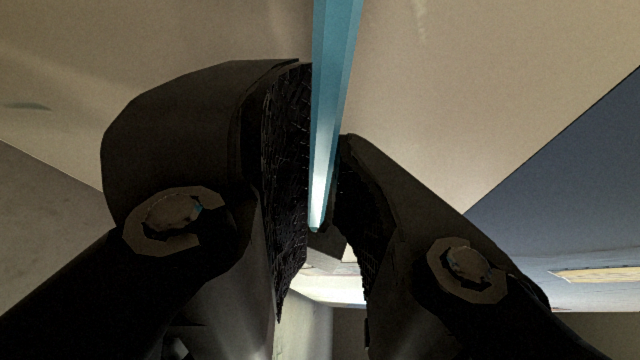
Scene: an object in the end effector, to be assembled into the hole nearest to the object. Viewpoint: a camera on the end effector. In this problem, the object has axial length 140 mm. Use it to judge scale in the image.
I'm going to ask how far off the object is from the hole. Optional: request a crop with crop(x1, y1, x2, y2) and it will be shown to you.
crop(260, 180, 360, 280)
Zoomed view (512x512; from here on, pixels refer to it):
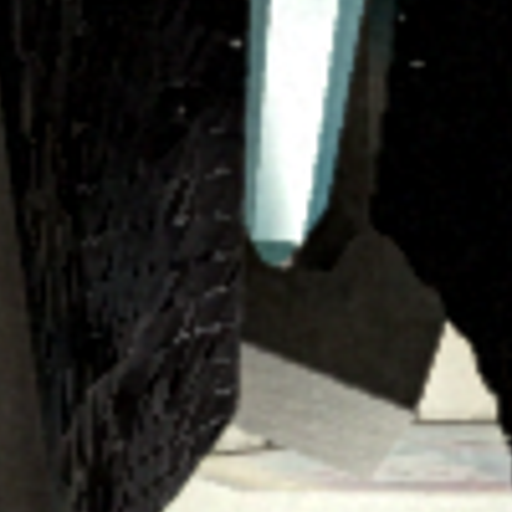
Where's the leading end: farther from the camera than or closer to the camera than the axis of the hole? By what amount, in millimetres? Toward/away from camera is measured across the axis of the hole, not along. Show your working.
Leading end at (272, 263), hole at (309, 228)
Gap along the axis ≈ 2.6 mm
Pushed straight in, it lands at (271, 270)
Its miss has a component of 46.3 px closer to the camera
Scale that way ≈ 10.25 px/mm
Offset = 46.3 / 10.25 = 4.5 mm
Answer: 4.5 mm closer
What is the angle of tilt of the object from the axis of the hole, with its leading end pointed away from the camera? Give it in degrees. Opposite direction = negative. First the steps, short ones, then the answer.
If it were straight, the object would be seen about 15° from end-on
It's seen about 21° from end-on
Its tail end leans 21 - 15 = 6° farther from the camera, so its leading end points closer to the camera
Answer: -6
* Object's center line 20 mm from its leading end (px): (282, 171)
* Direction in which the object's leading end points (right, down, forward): [-0.06, 0.53, 0.84]
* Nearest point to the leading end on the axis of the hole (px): (310, 220)
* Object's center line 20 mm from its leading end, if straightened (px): (278, 197)
